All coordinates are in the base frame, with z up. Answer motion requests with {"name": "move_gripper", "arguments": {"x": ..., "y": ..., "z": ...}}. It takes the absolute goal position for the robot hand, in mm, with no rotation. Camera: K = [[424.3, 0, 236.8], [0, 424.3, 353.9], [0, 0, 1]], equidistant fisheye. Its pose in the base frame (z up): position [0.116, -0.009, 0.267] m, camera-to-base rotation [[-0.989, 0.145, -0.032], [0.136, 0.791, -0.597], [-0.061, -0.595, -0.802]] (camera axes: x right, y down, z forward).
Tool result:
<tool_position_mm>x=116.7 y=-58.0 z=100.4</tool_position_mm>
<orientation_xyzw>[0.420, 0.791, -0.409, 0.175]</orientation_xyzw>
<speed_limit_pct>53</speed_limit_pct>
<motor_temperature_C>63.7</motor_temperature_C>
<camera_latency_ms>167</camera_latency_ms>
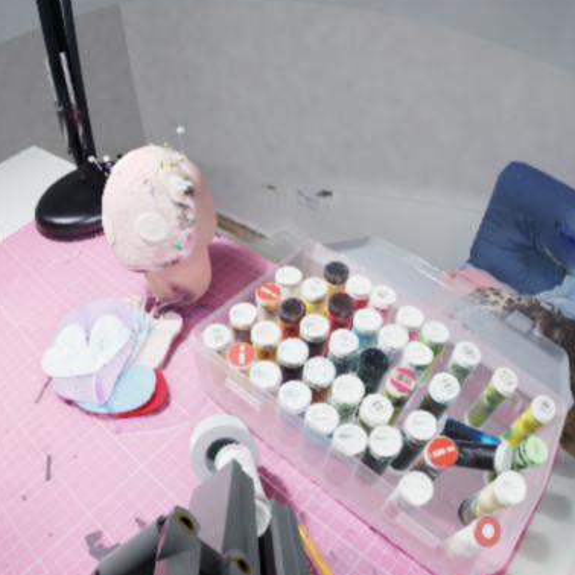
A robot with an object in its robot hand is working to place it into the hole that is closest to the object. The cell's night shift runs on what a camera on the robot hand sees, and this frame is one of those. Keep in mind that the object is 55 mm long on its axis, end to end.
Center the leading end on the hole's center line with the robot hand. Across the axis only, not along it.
{"name": "move_gripper", "arguments": {"x": 120.6, "y": -57.9, "z": 100.6}}
